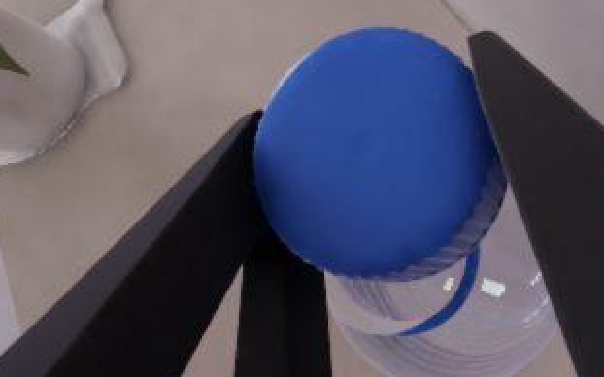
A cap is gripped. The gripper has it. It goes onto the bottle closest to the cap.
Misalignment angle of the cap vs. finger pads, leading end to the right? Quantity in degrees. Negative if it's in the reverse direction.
0
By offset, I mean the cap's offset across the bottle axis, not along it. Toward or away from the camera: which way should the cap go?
Away from the camera
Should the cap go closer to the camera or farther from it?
Farther
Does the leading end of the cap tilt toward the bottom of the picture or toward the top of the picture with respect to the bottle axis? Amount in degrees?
2 degrees down
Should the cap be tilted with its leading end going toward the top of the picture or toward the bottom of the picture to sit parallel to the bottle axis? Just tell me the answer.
up
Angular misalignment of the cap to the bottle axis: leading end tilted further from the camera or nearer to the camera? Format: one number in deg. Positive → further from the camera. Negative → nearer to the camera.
-2
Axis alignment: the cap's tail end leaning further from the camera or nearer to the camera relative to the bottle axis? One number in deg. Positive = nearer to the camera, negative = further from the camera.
-2
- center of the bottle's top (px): (380, 248)
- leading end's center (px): (396, 160)
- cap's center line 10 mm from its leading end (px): (371, 144)
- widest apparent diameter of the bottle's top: 166 px
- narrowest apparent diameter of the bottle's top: 147 px
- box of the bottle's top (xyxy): [309, 169, 456, 334]
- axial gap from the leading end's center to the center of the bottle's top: 19.7 mm
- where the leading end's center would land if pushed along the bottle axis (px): (428, 176)
